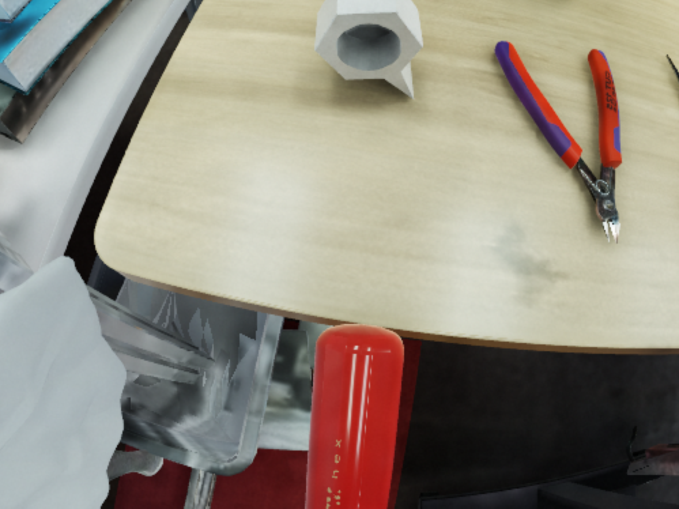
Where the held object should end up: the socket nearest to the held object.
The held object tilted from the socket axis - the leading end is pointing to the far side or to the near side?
Near side

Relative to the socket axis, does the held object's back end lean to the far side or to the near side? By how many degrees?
15° to the far side

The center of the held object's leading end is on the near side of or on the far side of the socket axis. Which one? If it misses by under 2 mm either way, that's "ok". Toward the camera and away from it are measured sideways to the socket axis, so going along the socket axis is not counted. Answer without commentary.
ok

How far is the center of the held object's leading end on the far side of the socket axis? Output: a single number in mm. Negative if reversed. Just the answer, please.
0

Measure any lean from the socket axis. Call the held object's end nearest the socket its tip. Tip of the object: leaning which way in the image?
Right

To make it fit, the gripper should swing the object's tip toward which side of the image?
Left

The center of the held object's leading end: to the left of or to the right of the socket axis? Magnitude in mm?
3 mm left

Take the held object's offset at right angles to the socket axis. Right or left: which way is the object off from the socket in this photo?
It's off to the left.
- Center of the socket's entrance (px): (368, 48)
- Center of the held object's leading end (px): (361, 324)
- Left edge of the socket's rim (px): (335, 49)
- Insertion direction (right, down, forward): [0.03, -0.88, 0.46]
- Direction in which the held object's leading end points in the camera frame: [0.07, -0.97, 0.22]
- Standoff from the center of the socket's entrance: 120 mm
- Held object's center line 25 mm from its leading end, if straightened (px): (360, 401)
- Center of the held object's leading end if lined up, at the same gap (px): (371, 324)
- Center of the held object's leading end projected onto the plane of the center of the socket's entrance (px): (361, 48)
